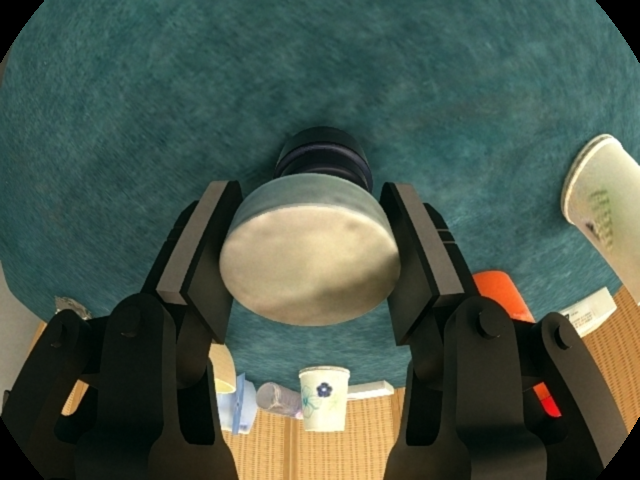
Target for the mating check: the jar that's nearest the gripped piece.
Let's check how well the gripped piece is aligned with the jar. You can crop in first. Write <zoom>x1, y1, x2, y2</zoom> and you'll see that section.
<zoom>170, 40, 490, 360</zoom>
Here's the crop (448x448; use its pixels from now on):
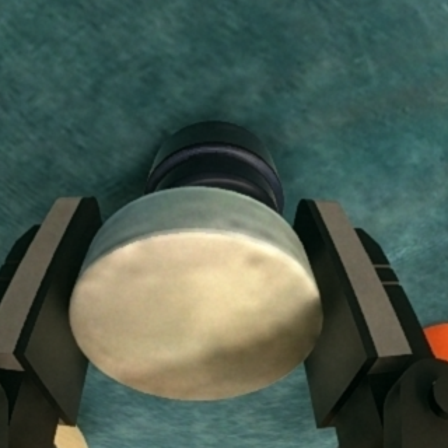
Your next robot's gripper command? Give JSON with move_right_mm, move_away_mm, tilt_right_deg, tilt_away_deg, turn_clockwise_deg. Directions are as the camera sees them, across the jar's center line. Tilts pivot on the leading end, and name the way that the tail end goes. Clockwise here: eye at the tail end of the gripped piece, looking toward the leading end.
{"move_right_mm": 3.3, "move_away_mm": 8.8, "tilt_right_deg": -1, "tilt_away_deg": 3, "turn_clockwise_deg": 0}
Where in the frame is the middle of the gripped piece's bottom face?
(196, 285)
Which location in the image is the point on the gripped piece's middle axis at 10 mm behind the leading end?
(195, 328)
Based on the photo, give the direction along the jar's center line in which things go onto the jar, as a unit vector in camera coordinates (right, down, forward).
[0.01, -0.70, 0.71]
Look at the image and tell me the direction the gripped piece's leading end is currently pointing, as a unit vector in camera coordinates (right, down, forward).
[-0.02, -0.67, 0.74]
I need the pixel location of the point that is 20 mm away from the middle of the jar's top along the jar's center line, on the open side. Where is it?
(213, 293)
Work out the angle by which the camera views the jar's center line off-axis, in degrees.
37
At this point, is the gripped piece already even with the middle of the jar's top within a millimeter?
no
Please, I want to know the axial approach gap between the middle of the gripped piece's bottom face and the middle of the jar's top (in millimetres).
26.4
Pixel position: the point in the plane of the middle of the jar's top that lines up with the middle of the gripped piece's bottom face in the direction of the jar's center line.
(200, 206)
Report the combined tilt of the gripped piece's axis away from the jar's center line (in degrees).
3
